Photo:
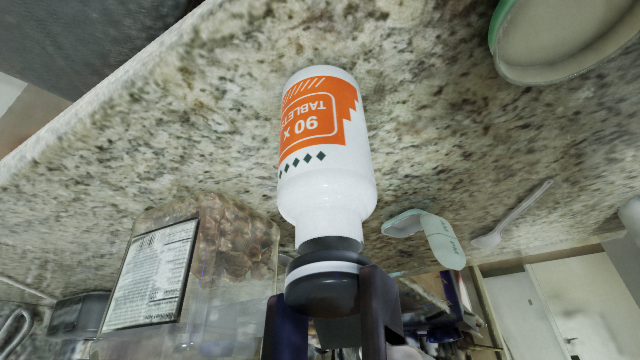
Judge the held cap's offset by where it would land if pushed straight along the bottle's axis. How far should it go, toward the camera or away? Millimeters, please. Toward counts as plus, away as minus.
+4.1 mm
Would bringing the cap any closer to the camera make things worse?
No
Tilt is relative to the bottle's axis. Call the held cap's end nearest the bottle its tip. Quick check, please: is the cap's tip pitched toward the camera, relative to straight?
No
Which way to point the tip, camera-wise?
Toward the camera.
